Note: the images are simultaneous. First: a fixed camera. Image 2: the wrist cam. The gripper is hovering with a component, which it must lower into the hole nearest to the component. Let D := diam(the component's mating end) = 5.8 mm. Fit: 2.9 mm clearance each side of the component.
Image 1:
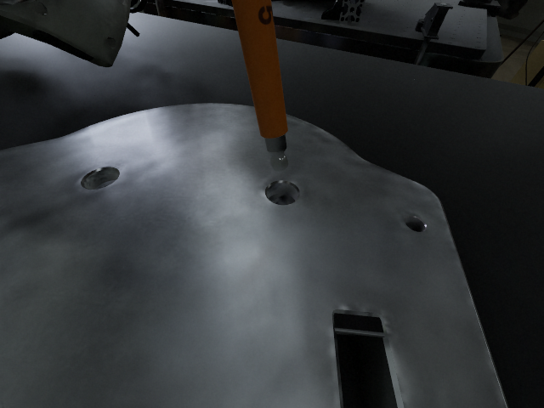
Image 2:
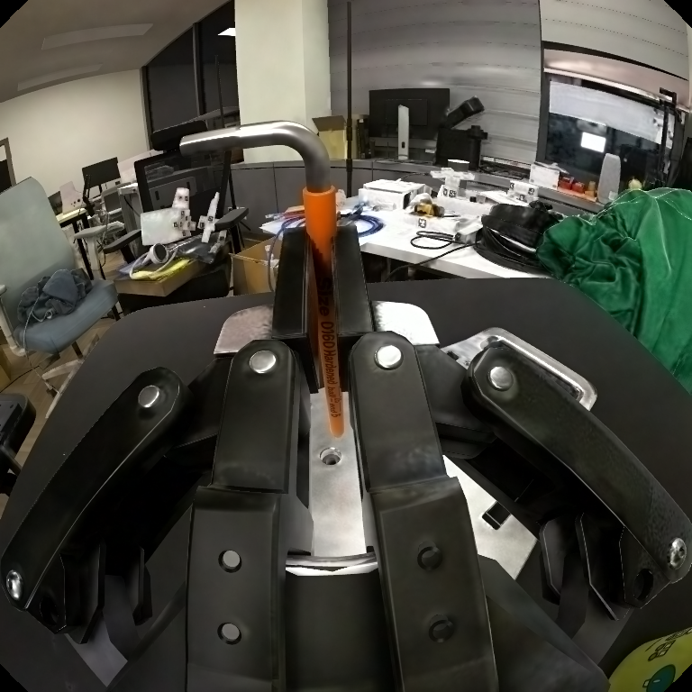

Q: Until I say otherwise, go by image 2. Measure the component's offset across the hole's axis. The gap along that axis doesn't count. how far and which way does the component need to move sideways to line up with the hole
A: 5.5 mm left
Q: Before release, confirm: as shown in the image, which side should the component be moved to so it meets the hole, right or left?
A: Left
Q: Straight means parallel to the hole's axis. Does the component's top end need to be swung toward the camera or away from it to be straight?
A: The top end needs to be swung away from the camera.
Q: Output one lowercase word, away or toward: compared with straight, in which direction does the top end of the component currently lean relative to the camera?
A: toward
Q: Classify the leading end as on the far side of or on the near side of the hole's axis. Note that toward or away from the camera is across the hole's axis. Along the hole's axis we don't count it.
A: Far side
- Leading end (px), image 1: [280, 168]
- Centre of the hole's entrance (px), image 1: [282, 192]
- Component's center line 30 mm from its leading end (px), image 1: [260, 51]
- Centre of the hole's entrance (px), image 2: [330, 456]
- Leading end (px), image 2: [338, 437]
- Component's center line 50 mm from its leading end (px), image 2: [334, 393]
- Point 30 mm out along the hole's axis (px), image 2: [327, 424]
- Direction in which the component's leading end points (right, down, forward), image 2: [0.02, 0.63, 0.78]
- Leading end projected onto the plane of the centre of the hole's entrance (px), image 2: [339, 453]
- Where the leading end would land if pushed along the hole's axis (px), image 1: [277, 202]
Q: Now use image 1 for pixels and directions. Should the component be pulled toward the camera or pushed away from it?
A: pushed
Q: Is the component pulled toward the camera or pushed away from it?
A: pulled
